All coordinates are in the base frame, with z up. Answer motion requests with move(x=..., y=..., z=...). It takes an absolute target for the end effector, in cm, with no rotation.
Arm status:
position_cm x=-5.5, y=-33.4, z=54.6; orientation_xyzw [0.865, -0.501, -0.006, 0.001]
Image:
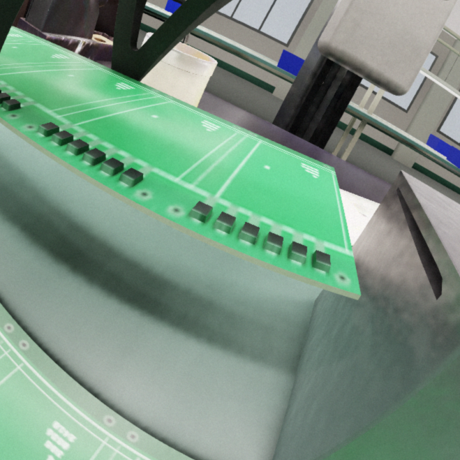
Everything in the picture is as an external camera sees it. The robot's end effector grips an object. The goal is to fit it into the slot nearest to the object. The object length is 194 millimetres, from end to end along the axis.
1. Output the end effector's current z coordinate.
54.6
